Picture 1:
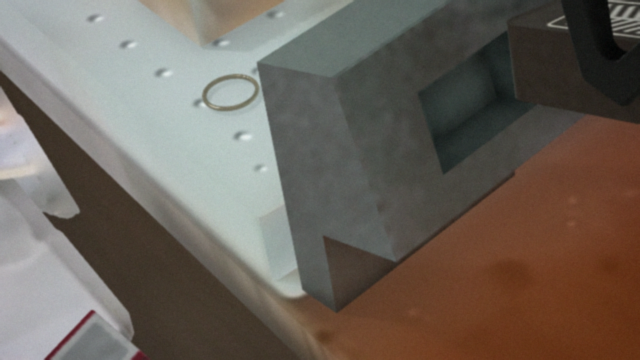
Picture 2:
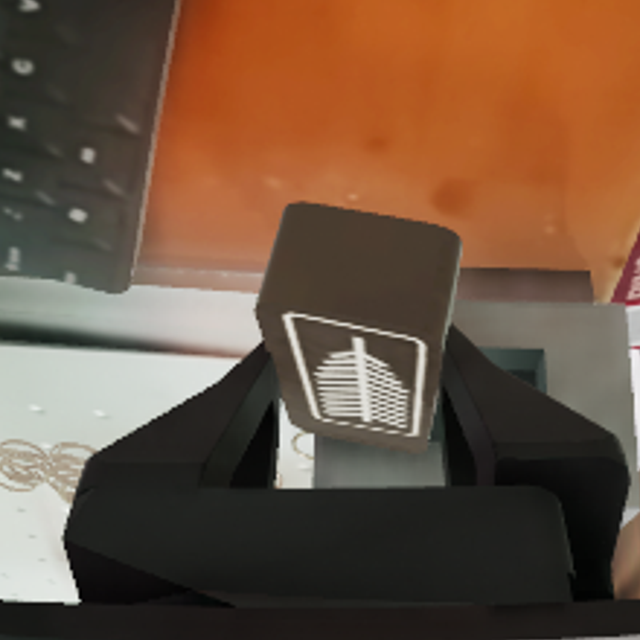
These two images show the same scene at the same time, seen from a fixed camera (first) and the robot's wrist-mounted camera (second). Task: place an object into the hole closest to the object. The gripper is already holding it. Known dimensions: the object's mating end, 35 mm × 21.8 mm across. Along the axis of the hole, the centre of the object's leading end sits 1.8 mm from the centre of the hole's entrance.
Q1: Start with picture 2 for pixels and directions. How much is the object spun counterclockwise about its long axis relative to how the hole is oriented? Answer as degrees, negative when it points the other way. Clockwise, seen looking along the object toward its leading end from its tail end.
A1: -11
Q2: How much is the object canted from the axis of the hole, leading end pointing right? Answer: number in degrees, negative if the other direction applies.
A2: +1
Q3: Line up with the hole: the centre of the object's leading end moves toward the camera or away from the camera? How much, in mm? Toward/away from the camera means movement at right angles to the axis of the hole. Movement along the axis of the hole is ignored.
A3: away, 5.9 mm
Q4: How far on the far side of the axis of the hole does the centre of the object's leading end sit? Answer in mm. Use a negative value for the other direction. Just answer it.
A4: -5.9
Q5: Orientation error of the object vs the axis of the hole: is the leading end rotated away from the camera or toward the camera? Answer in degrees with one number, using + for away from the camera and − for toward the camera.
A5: 0
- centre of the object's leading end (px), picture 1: (543, 42)
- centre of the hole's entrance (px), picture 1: (479, 99)
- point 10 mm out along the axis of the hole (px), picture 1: (505, 104)
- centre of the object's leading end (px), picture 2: (367, 403)
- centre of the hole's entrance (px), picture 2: (471, 393)
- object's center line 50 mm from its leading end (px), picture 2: (359, 320)
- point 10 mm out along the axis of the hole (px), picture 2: (475, 379)
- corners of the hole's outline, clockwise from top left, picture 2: (396, 345), (544, 348), (548, 442), (395, 440)
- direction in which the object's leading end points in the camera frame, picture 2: [0.04, 0.37, 0.93]
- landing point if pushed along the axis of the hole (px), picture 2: (368, 405)
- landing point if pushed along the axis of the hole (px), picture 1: (539, 42)
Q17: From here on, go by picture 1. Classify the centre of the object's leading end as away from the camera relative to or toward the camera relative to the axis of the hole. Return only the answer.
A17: away
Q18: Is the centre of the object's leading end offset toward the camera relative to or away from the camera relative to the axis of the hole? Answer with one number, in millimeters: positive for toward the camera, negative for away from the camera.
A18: -19.7
